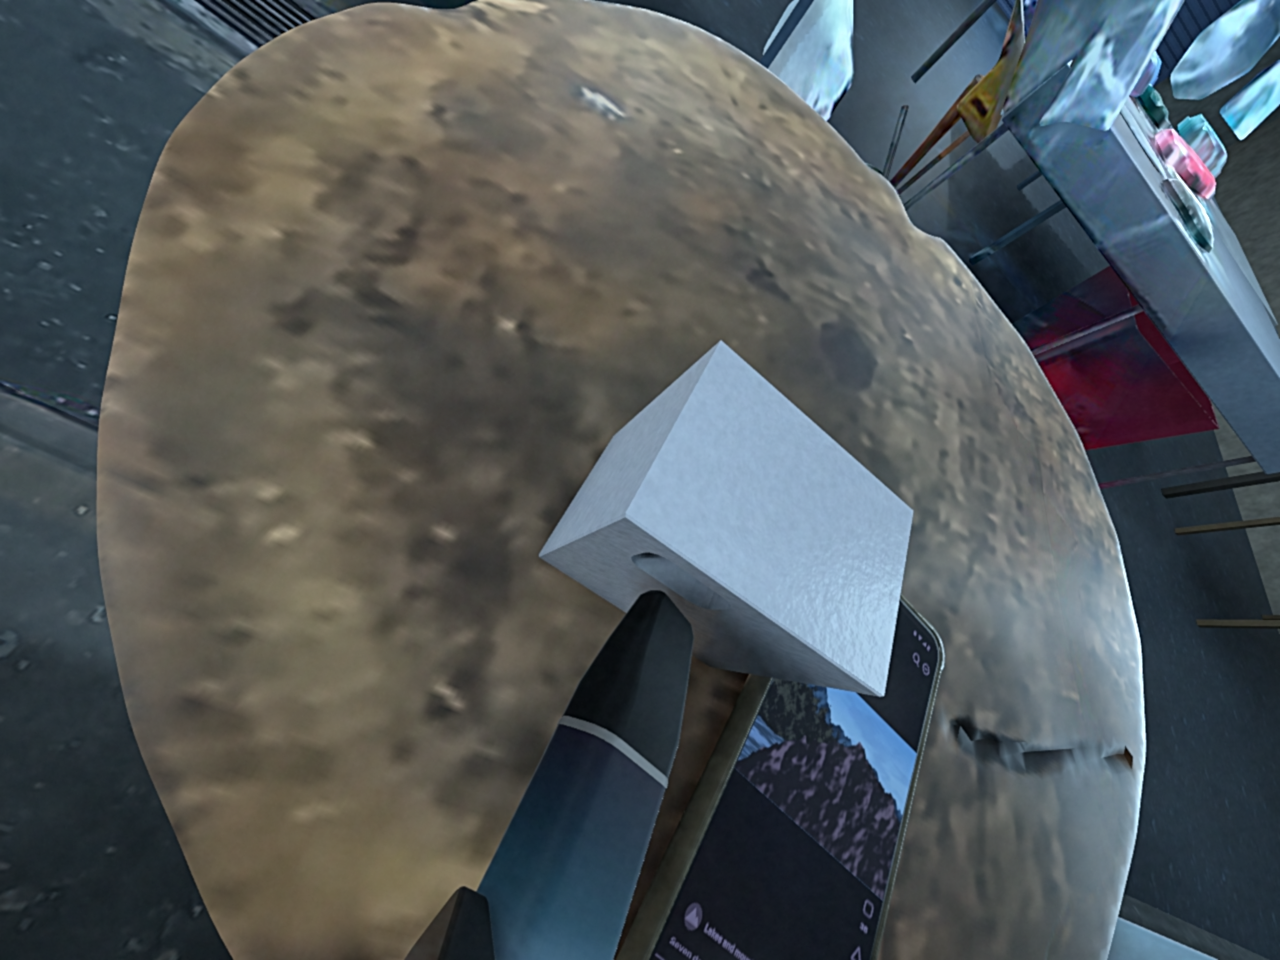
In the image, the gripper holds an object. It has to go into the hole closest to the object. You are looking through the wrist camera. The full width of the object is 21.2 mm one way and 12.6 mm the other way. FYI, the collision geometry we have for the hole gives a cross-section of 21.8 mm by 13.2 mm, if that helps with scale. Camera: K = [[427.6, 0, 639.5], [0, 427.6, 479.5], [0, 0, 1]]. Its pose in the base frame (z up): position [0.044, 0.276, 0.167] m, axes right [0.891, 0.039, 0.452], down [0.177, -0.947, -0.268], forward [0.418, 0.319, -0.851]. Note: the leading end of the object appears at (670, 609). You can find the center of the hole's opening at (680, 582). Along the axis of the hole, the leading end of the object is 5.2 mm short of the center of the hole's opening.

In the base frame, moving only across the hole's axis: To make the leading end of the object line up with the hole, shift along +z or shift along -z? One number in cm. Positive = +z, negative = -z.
0.20

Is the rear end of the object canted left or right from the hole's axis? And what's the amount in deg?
2° right

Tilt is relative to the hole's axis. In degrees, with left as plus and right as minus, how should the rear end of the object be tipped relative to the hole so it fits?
+2°

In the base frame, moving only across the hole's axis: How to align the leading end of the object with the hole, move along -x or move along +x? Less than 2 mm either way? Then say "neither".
neither

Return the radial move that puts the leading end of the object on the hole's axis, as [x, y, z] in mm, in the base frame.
[-1.3, 0.6, 2.0]

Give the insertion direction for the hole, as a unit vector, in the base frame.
[0.44, 0.90, 0.00]

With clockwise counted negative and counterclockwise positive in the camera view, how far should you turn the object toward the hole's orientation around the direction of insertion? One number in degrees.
+21°

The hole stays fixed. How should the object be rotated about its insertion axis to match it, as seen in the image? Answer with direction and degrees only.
counterclockwise 21 degrees

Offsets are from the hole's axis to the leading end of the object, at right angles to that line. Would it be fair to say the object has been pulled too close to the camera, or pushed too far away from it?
pushed

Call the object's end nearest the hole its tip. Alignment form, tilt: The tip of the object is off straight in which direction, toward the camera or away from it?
The tip is off straight by 11° away from the camera.

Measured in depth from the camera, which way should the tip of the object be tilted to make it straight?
Toward the camera
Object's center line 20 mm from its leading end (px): (631, 708)
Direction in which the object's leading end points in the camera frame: [0.38, -0.67, 0.63]
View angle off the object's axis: 64°
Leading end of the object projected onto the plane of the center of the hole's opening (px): (680, 586)
